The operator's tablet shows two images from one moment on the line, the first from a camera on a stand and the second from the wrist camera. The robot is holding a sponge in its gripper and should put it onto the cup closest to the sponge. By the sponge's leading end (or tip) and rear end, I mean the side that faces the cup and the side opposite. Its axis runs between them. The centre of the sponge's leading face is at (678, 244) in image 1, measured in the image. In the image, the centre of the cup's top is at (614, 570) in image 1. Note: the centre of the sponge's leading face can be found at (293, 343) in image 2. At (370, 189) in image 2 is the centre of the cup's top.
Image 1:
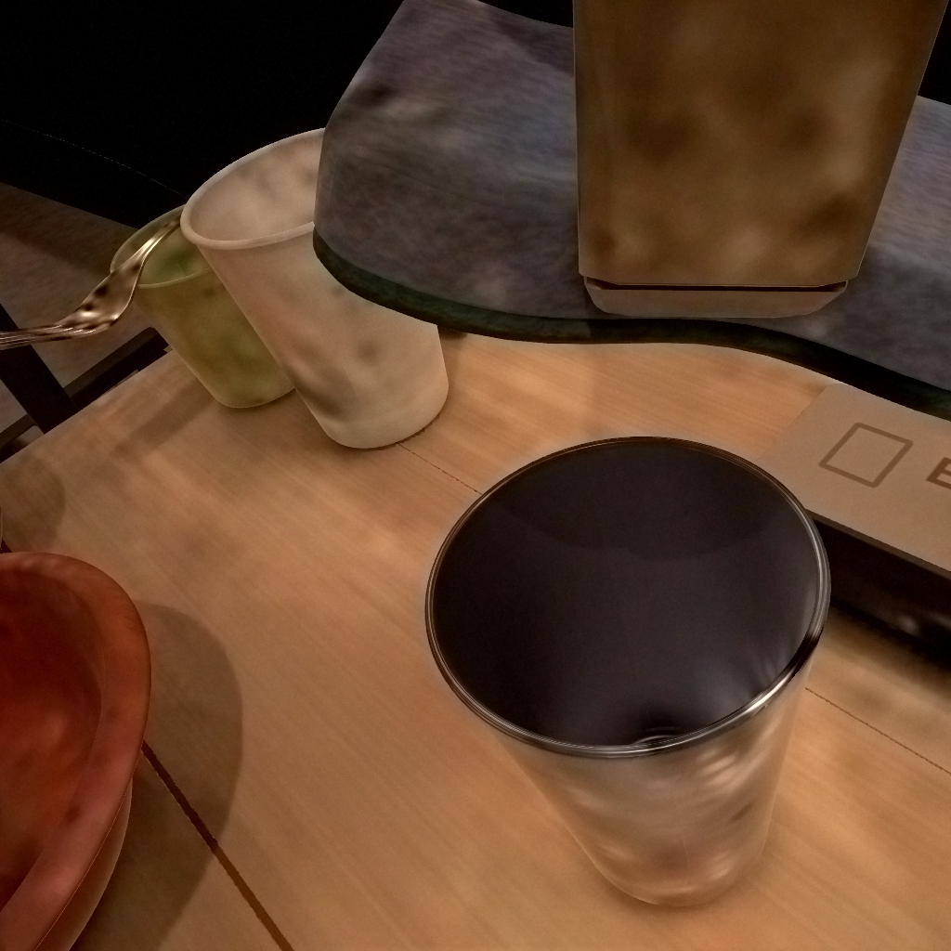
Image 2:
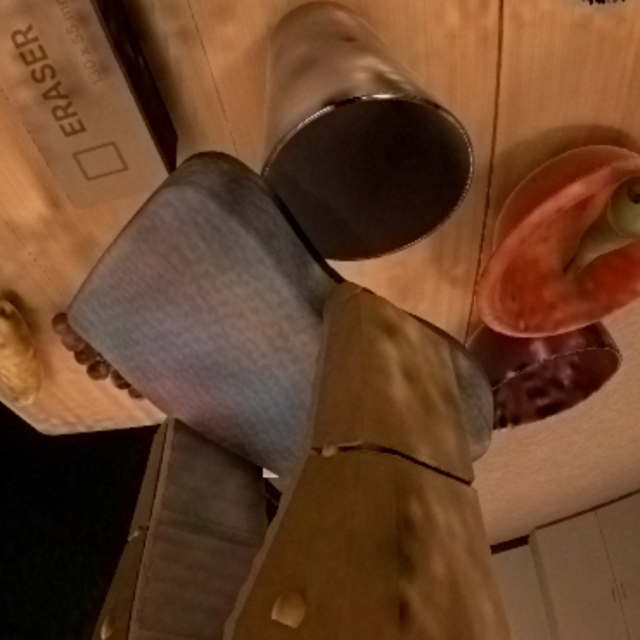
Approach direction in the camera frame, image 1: [0.25, 0.70, 0.67]
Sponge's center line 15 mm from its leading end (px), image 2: (282, 380)
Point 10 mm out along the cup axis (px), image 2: (377, 209)
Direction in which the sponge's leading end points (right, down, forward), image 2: [0.24, -0.53, 0.81]
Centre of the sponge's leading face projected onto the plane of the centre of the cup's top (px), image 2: (275, 220)
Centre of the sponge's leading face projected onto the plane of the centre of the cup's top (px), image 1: (702, 454)

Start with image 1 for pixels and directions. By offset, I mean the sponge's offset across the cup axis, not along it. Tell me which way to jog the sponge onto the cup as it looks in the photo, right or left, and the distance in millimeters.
Left, 20.1 millimeters

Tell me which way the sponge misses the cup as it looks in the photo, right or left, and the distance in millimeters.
Right, 20.1 millimeters

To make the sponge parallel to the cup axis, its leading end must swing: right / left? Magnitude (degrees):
24° right

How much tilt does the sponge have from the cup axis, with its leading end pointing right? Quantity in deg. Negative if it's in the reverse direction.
-24

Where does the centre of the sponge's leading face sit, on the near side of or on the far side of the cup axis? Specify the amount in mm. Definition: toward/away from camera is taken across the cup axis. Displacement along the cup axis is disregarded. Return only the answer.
27.2 mm to the far side

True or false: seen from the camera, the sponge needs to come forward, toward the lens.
True

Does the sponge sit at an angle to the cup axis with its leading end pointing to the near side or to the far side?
Far side

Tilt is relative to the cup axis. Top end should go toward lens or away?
away

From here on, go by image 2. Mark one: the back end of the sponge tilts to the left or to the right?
left

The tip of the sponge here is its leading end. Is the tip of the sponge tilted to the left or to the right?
The tip is tilted to the right.
